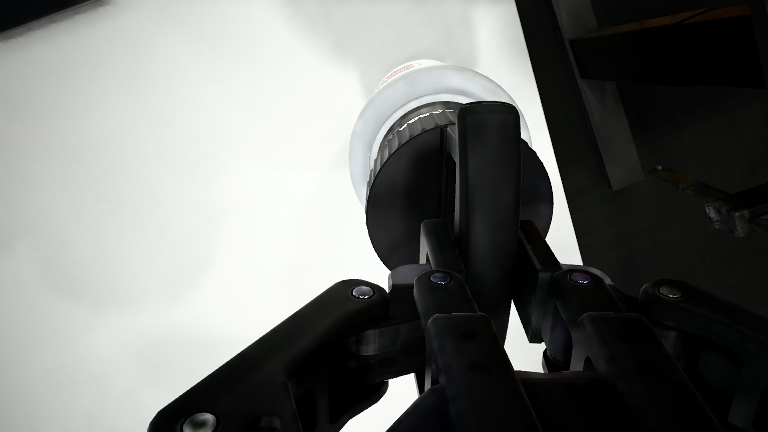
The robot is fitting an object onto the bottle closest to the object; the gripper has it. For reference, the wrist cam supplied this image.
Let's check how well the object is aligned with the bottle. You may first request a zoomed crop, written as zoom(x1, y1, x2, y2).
zoom(310, 0, 620, 310)
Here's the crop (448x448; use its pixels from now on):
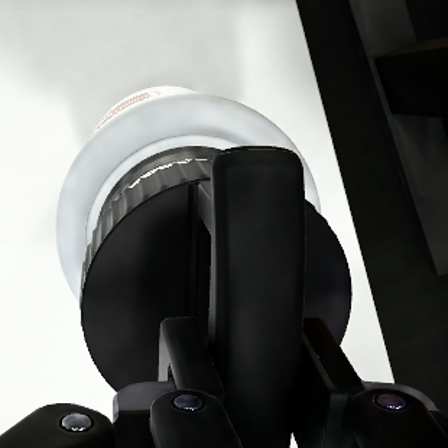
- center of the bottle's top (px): [195, 255]

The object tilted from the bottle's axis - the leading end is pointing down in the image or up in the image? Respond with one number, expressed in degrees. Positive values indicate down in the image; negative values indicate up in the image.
-7

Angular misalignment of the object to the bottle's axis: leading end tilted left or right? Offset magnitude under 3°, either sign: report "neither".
left

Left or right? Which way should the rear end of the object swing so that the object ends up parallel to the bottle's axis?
left
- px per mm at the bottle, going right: 3.4
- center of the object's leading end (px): [203, 279]
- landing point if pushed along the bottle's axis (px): [199, 266]
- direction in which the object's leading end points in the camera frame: [-0.03, -0.40, 0.92]

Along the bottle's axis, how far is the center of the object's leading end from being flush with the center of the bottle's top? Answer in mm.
Unclear from nearly end-on: about 0 to 22 mm. A look from the side would settle it.

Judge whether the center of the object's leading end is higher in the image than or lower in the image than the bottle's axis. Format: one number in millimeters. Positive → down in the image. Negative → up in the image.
+3.3
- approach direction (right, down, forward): [0.03, -0.29, 0.96]
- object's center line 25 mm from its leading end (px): [218, 315]
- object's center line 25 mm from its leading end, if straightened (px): [212, 304]
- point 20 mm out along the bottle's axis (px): [200, 271]
